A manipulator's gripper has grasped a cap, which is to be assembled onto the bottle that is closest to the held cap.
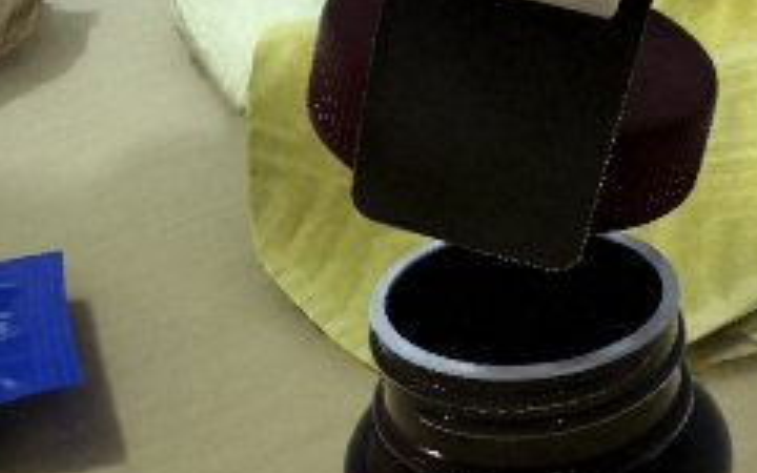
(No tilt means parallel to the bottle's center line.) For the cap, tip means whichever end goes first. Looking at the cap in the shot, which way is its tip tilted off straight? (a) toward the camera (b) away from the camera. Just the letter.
b
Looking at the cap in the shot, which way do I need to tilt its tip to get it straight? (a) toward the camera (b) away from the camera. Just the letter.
a
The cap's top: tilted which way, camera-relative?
Toward the camera.
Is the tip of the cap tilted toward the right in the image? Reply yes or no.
no
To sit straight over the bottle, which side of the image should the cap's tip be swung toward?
Right
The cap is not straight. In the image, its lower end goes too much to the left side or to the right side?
left
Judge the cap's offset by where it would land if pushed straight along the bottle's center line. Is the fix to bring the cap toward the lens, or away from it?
Away from the lens, 4 mm.
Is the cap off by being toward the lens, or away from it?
Toward the lens, 4 mm.
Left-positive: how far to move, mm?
-1 mm
